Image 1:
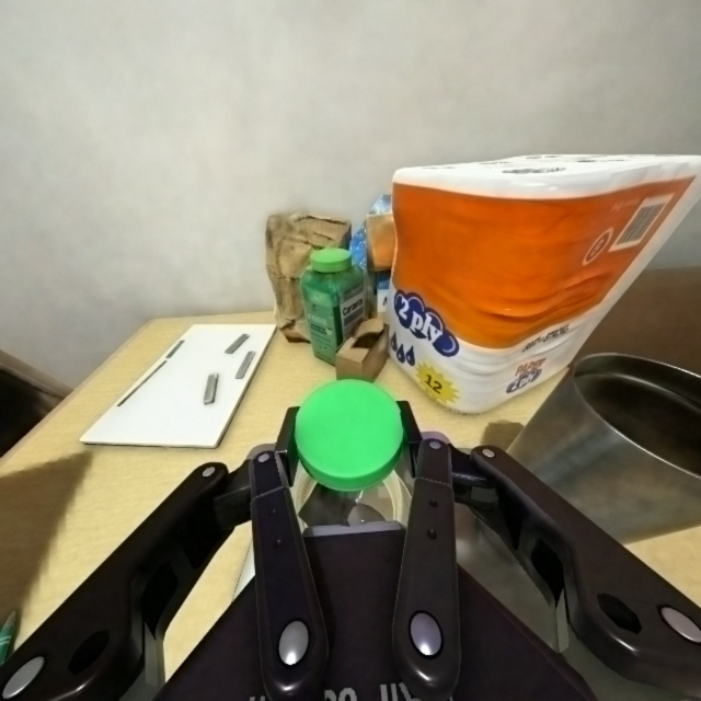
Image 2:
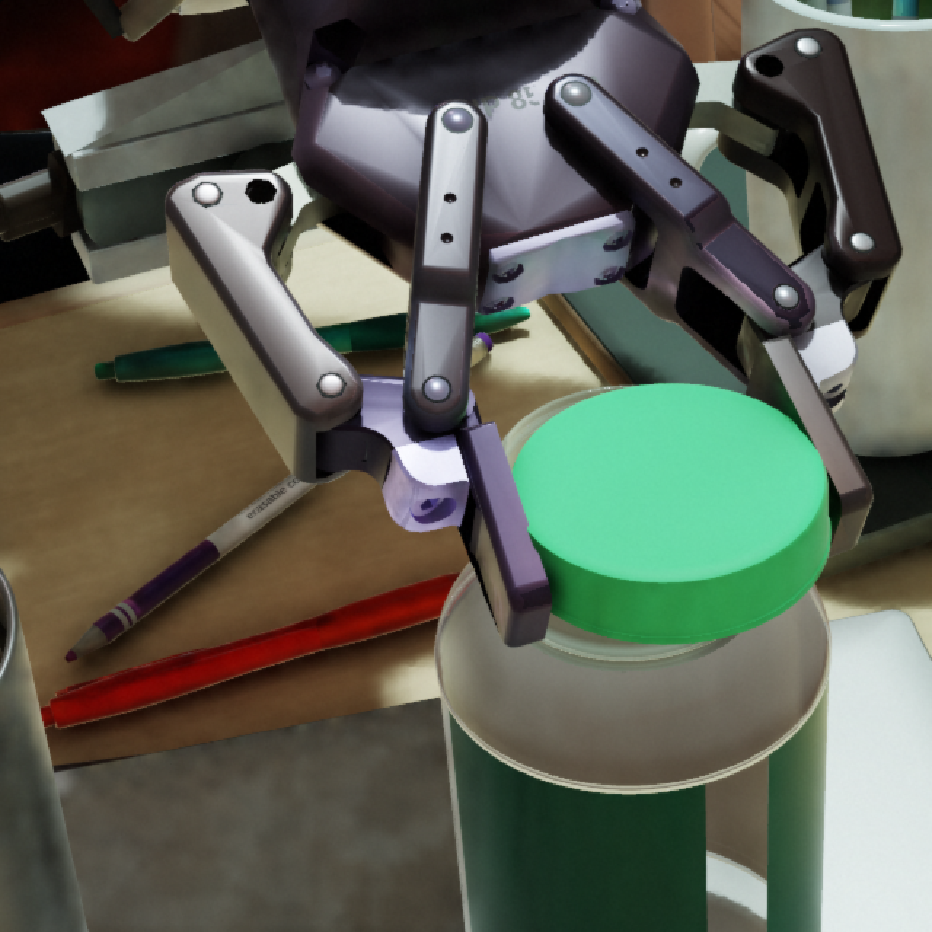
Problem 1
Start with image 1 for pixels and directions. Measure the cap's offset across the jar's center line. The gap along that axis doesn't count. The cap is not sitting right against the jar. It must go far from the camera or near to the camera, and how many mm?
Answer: Near to the camera, by 27 mm.
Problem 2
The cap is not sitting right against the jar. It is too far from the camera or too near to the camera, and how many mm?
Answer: Too far from the camera, by 27 mm.
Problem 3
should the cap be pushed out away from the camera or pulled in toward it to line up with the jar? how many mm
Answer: pulled in toward the camera, 27 mm
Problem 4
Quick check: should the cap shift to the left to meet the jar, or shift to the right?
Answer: It should shift to the left.
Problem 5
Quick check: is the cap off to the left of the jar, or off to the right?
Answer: It's off to the right.
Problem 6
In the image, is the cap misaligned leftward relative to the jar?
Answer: No
